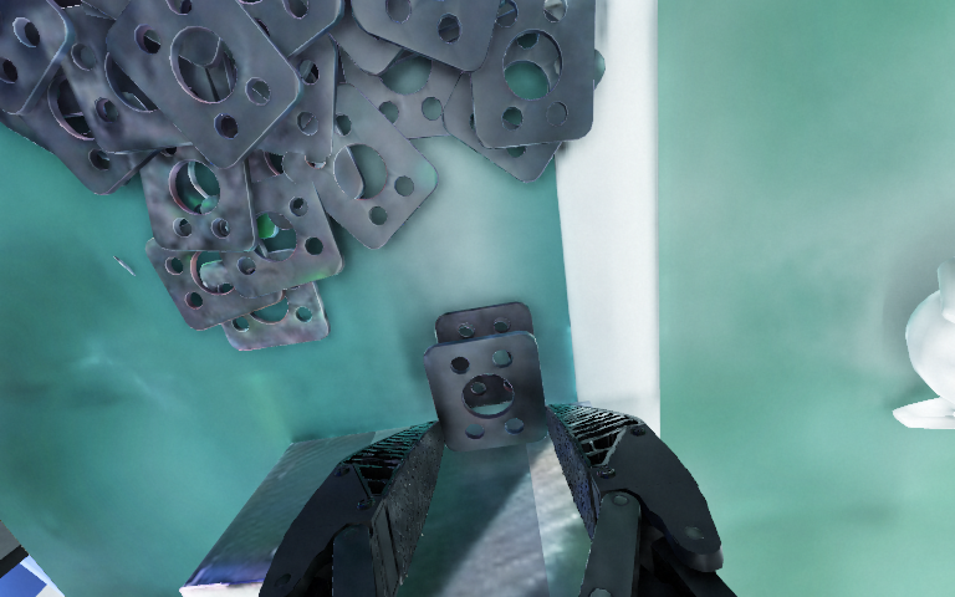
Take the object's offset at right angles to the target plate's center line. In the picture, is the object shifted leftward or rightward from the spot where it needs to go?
It's shifted leftward.
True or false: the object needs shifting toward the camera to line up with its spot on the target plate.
True
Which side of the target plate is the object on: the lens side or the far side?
the far side
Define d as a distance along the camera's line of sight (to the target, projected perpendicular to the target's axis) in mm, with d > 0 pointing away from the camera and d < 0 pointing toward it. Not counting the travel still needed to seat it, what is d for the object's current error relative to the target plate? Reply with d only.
3.1
